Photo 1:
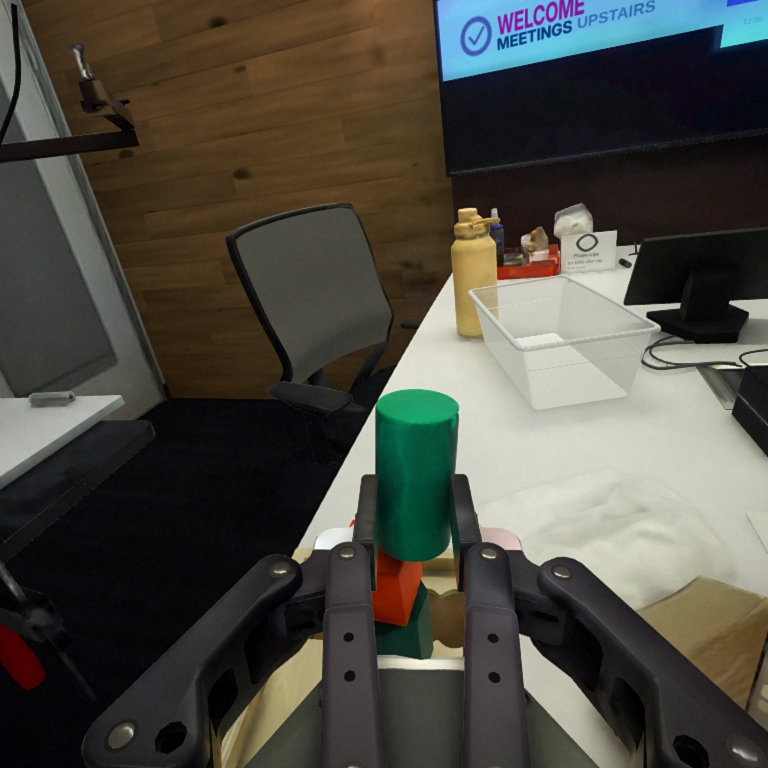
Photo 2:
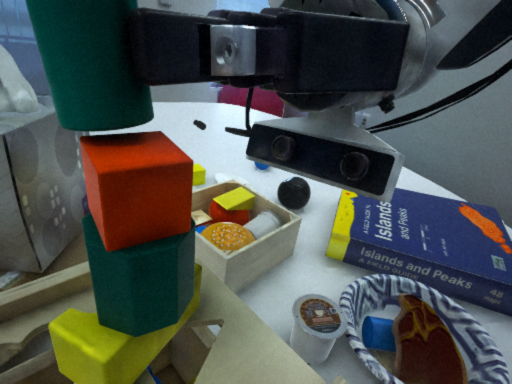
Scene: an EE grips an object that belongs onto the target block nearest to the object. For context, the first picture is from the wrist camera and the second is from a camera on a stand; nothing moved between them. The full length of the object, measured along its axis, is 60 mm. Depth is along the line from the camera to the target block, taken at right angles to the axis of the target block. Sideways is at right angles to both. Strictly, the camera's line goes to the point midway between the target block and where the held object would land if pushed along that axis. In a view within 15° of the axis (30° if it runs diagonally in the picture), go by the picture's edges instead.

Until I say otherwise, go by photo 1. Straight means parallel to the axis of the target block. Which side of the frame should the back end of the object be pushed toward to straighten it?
Left

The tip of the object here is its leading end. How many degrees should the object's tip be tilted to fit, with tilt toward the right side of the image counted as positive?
9°

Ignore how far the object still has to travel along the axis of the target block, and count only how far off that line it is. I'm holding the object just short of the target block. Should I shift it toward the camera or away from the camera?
I should shift it away from the camera.

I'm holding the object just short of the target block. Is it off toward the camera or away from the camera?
It's off toward the camera.

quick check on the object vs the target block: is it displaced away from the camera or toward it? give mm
toward the camera, 3 mm

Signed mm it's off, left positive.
-17 mm

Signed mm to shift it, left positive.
17 mm

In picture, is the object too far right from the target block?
Yes

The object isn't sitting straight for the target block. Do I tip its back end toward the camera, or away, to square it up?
Toward
